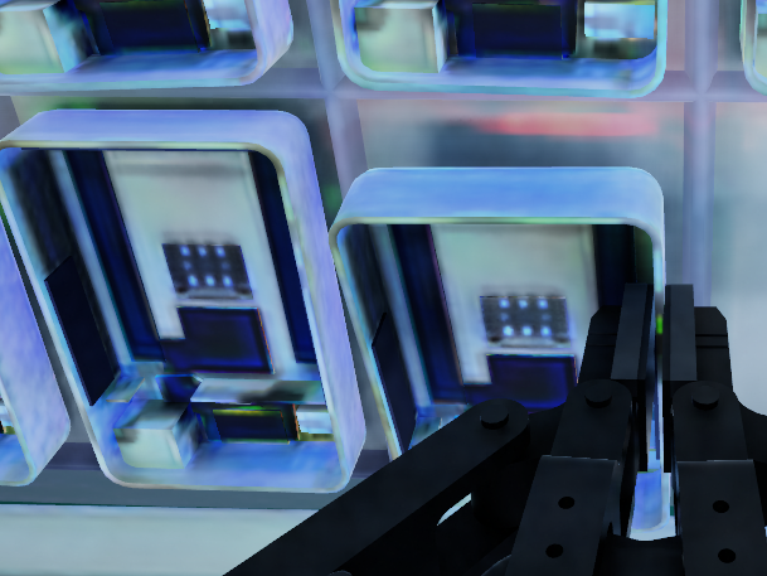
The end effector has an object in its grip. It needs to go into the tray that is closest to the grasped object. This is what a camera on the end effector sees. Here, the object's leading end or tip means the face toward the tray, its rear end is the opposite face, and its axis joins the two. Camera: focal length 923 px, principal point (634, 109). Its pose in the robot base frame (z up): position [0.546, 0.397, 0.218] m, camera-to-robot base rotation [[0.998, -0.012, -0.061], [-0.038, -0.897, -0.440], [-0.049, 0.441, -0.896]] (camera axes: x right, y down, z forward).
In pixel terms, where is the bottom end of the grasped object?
(529, 334)
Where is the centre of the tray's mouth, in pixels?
(530, 310)
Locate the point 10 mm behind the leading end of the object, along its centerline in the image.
(523, 366)
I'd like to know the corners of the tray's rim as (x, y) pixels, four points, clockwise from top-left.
(336, 98), (695, 101), (688, 483), (401, 474)
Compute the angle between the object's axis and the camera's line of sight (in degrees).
48
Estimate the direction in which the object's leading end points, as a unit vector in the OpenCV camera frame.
[0.05, -0.56, 0.83]
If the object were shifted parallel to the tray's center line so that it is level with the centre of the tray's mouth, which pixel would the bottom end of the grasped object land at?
(534, 312)
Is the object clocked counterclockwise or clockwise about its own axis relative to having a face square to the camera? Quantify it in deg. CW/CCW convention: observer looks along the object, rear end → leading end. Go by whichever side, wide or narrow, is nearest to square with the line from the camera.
13° counterclockwise
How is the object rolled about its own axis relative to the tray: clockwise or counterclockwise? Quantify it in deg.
1° counterclockwise
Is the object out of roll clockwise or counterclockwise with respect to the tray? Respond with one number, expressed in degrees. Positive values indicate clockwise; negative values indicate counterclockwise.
-1
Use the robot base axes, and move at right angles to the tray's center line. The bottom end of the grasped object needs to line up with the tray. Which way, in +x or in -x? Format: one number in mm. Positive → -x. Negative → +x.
1.0
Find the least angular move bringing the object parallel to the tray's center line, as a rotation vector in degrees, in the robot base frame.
[-8, 0, 0]
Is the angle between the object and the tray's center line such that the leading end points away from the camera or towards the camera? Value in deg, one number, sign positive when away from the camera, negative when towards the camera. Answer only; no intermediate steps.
-7
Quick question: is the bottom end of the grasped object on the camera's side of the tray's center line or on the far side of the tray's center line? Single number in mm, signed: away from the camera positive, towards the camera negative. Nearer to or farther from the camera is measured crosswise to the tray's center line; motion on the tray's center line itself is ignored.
0.3
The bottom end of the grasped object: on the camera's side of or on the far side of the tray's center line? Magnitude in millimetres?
0.3 mm to the far side
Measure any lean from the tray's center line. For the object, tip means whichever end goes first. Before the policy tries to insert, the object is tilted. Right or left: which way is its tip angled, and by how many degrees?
Left, 2 degrees
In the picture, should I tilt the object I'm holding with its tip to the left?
No
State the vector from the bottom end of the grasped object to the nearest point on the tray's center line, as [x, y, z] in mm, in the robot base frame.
[-1.0, 0.6, 0.0]
